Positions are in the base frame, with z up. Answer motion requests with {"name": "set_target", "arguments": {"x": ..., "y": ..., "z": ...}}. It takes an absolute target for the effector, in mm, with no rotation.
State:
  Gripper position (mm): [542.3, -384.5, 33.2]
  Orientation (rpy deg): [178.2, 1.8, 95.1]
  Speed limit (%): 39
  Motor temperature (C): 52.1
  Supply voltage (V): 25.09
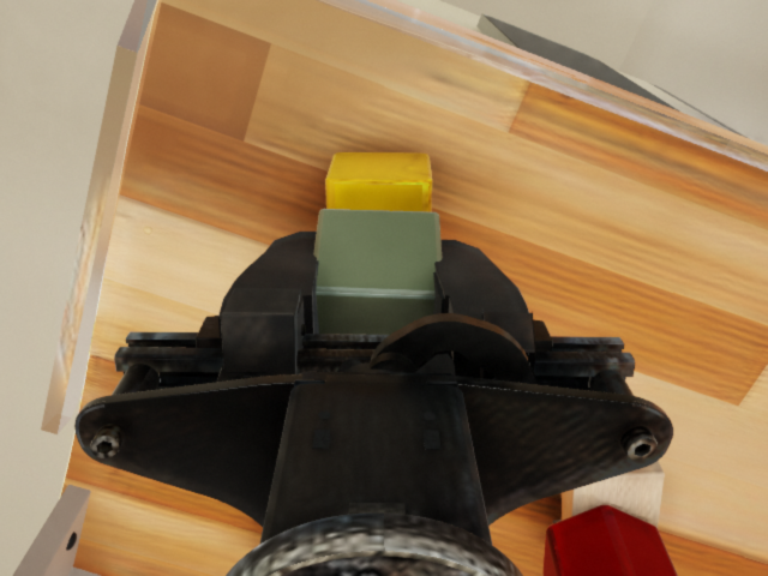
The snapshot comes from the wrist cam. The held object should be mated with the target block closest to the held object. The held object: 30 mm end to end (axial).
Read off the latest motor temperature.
52.1 C
